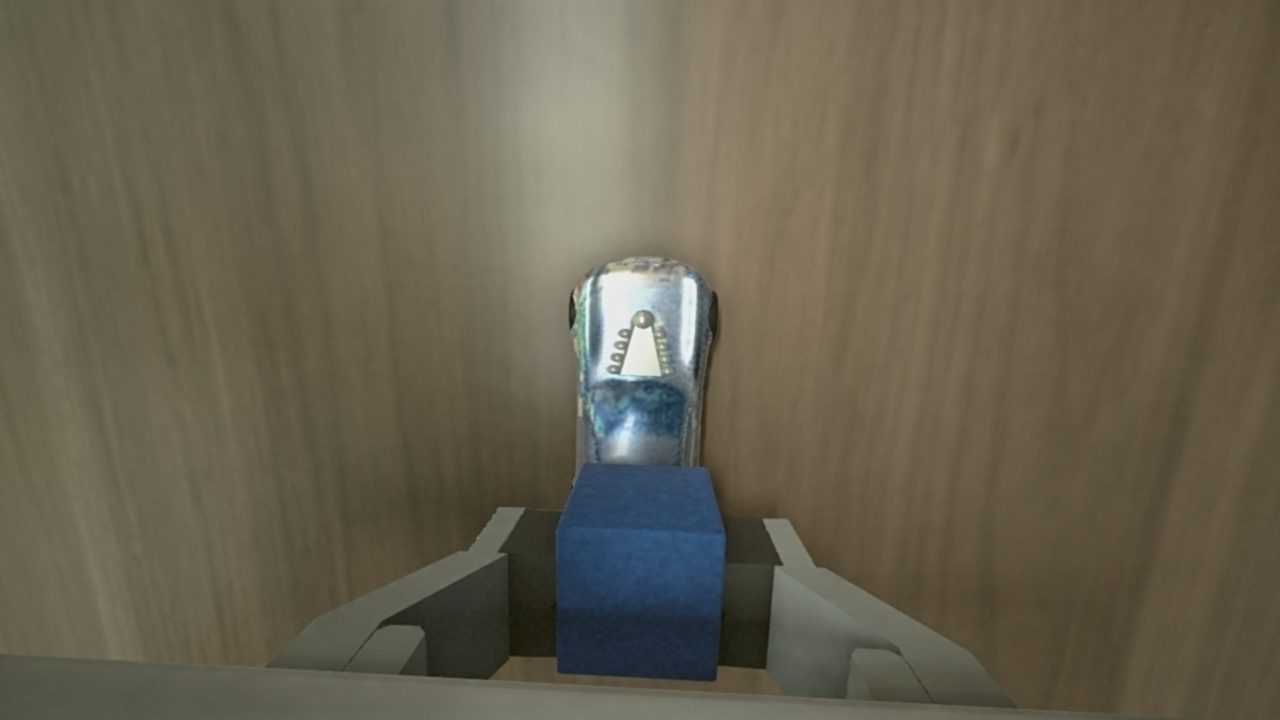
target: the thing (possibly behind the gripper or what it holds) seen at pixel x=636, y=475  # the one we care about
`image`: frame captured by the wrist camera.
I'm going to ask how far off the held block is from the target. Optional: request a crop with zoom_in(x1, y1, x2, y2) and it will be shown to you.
zoom_in(480, 340, 810, 670)
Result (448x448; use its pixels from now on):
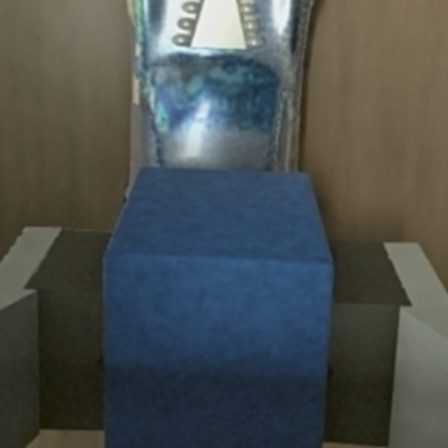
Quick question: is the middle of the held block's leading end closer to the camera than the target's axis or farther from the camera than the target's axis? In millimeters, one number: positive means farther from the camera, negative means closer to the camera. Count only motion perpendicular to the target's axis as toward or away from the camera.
6.0
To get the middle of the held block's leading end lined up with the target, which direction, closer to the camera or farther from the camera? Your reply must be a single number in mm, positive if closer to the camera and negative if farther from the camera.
6.0
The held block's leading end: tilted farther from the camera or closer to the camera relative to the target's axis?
Farther
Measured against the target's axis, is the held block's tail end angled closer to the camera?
Yes
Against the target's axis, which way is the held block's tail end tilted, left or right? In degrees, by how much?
0°
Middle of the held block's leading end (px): [221, 247]
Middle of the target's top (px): [211, 183]
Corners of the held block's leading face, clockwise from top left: [138, 164], [309, 171], [300, 326], [137, 318]
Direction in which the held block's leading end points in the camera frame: [0.03, -0.17, 0.98]
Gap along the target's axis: 8.5 mm
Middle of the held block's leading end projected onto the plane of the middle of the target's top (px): [222, 218]
